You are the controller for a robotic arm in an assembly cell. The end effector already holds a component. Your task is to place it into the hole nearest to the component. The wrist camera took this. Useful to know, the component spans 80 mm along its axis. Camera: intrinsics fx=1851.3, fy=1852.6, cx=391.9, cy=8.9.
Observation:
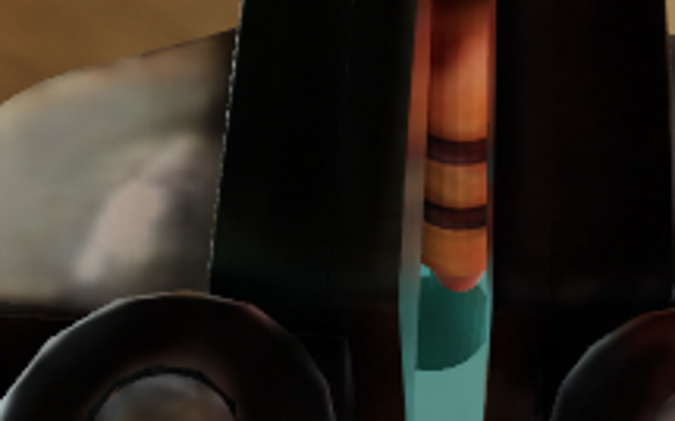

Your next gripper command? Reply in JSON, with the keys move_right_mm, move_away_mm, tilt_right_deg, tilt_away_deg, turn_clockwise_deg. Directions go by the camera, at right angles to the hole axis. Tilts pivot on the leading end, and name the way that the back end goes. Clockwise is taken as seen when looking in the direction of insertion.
{"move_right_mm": -1.9, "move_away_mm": -2.1, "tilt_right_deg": 3, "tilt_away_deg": 1, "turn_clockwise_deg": 0}
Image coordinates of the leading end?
(458, 275)
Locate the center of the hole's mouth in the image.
(426, 314)
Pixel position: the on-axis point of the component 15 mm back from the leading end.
(460, 134)
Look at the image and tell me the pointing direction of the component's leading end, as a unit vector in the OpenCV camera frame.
[0.02, 0.69, 0.72]
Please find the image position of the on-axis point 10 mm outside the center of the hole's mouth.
(435, 224)
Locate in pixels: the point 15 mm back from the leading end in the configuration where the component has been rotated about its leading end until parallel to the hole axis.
(474, 133)
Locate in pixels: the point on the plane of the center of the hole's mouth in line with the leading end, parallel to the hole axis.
(456, 291)
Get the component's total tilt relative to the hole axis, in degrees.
4
